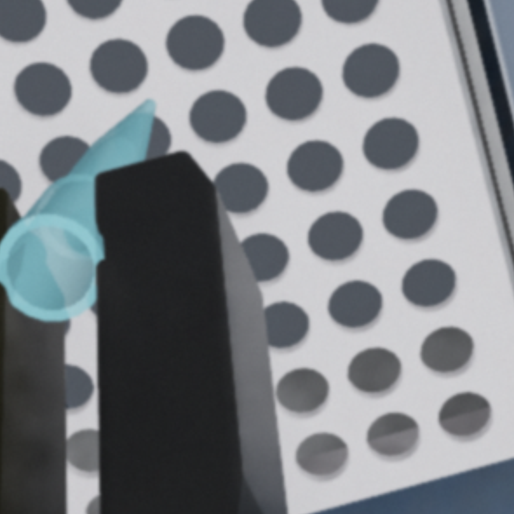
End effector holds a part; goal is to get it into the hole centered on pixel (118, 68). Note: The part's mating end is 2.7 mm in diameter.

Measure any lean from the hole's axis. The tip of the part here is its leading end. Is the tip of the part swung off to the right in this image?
Yes.
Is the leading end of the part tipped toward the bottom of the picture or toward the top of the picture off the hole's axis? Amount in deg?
3° down
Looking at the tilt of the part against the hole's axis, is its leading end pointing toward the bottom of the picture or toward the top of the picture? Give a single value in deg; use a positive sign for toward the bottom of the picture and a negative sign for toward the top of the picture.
3
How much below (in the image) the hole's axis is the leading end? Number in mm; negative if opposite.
2.0
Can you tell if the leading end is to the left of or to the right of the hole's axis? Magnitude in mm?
4.2 mm right
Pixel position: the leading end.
x=149, y=105
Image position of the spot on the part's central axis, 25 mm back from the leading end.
x=122, y=149
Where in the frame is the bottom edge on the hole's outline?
x=118, y=96
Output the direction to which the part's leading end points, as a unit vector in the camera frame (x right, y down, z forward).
[0.11, -0.27, 0.96]
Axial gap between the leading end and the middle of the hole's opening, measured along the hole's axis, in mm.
Hard to tell when looking along the axis: roughly 3 to 25 mm. A side view would help.
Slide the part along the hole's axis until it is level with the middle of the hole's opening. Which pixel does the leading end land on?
x=150, y=82
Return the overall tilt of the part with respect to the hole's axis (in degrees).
7
